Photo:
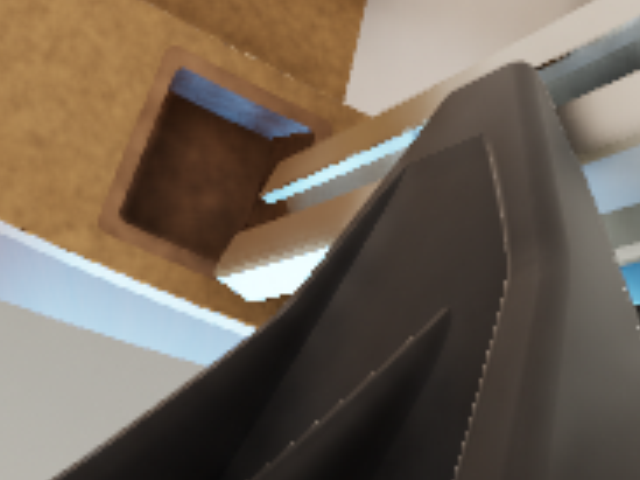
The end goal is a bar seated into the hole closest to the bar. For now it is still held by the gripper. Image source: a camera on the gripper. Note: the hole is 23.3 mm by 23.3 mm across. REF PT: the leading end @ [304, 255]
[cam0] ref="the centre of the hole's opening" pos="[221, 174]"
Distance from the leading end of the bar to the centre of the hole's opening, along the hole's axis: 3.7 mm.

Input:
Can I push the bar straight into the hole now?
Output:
No. Swing the bar's rear end 7 deg toward the bottom of the picture, pivoting on its leading end. Turn it 13 deg counterclockwise, as seen from its rear end. Shift the bar 12.0 mm toward the top of the picture and 10.0 mm to the near side. Then push it straight in.
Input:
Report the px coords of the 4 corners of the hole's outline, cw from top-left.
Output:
[177, 64], [317, 132], [265, 282], [115, 218]
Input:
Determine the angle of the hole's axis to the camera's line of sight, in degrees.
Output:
23
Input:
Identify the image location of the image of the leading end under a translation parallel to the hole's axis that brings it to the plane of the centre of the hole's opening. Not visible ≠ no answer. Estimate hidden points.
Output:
[292, 255]
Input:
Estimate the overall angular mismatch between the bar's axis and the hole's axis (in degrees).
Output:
7
